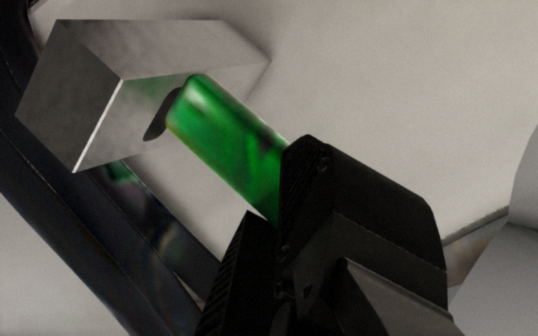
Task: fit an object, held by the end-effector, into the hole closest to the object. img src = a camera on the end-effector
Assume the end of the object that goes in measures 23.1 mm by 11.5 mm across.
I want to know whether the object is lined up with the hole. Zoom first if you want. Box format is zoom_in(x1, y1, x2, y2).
zoom_in(110, 10, 370, 270)
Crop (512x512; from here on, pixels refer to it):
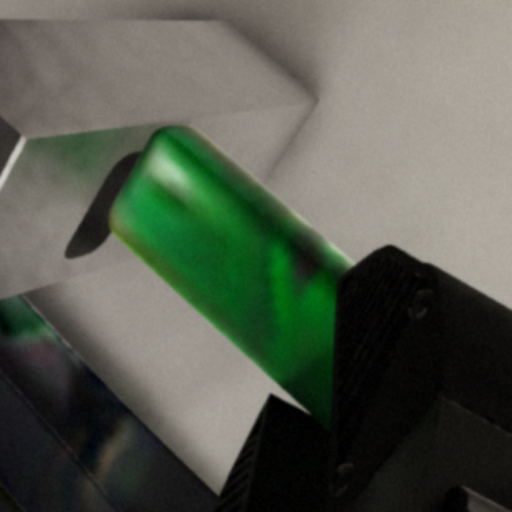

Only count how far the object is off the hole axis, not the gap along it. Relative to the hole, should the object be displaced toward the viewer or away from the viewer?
Away from the viewer

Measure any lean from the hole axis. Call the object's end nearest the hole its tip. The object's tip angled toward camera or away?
away

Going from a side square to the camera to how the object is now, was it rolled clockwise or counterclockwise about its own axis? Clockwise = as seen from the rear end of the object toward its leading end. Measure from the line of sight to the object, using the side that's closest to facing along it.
counterclockwise

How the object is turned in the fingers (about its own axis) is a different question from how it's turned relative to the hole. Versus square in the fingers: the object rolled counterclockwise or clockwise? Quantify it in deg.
clockwise, 1 deg
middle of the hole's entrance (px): [109, 205]
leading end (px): [140, 169]
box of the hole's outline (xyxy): [65, 150, 153, 258]
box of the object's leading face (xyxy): [102, 118, 180, 218]
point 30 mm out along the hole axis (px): [232, 318]
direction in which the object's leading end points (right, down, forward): [-0.72, -0.65, 0.25]
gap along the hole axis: 1.7 mm
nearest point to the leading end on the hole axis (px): [116, 211]
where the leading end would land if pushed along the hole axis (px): [133, 163]
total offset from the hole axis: 9.4 mm
